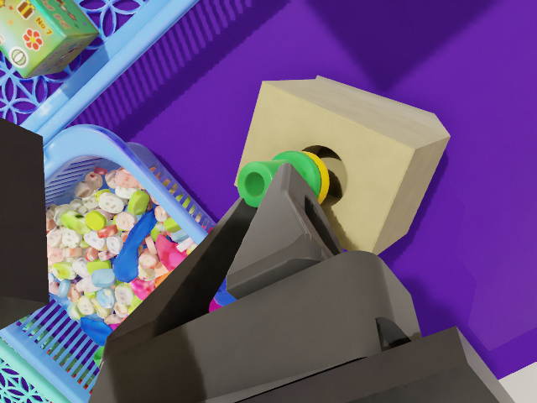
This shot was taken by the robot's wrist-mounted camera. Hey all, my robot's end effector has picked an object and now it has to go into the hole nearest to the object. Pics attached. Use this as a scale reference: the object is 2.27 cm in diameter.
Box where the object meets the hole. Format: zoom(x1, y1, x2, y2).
zoom(230, 90, 400, 260)
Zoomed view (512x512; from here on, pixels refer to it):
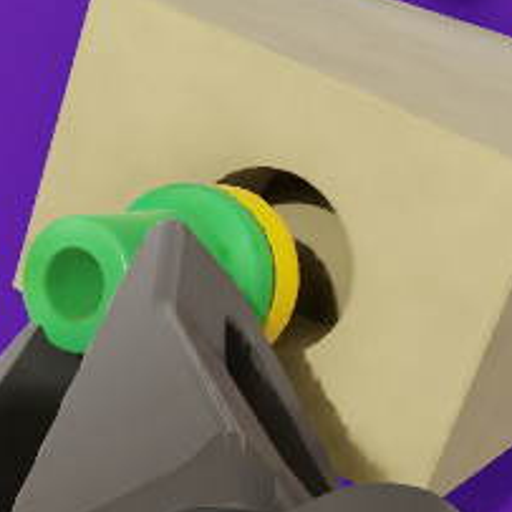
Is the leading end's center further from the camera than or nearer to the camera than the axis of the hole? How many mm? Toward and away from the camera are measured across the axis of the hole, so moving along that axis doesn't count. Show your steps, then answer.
Leading end at (222, 274), hole at (265, 262)
Gap along the axis ≈ 6.9 mm
Pushed straight in, it lands at (248, 265)
Its miss has a component of 17.1 px further from the camera
Scale that way ≈ 6.66 px/mm
Offset = 17.1 / 6.66 = 2.6 mm
Answer: further, 2.6 mm
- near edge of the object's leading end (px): (297, 248)
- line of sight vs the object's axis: 31°
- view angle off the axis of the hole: 31°
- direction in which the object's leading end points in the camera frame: [0.58, -0.07, 0.81]
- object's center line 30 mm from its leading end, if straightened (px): (84, 321)
